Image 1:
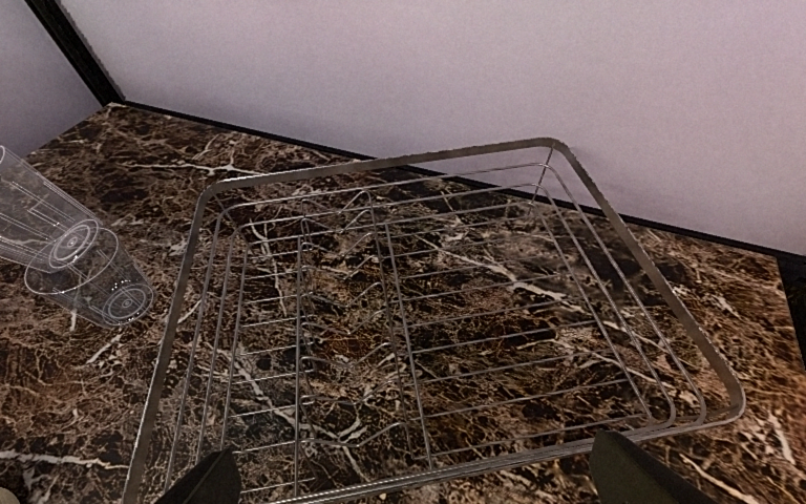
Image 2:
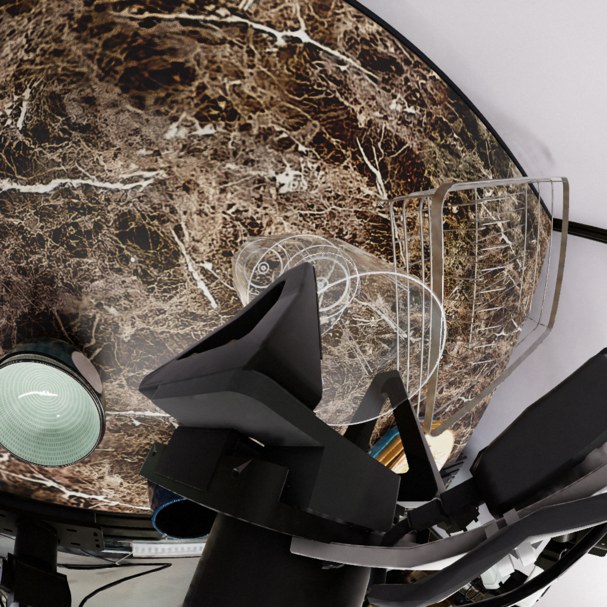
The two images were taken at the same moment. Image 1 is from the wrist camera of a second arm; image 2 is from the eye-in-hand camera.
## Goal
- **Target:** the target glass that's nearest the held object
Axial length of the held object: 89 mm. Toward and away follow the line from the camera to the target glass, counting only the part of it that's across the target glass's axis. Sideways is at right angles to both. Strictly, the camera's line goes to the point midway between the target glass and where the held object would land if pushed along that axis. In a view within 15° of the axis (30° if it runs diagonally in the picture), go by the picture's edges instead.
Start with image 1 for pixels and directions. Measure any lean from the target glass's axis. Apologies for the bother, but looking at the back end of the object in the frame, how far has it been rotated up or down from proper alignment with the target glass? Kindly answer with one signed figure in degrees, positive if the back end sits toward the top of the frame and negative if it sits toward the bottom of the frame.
-14°
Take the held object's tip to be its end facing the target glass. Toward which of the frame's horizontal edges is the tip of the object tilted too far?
Toward the top edge
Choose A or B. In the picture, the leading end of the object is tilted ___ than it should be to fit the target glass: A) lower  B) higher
B
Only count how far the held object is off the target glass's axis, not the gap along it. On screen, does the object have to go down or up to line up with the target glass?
Down
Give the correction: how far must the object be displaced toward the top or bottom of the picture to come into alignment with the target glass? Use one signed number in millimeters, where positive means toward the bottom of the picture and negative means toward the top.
+11.0 mm
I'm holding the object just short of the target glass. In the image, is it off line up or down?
up
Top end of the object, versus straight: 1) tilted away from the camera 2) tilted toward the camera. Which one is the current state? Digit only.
1
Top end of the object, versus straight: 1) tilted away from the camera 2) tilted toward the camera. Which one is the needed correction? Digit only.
2
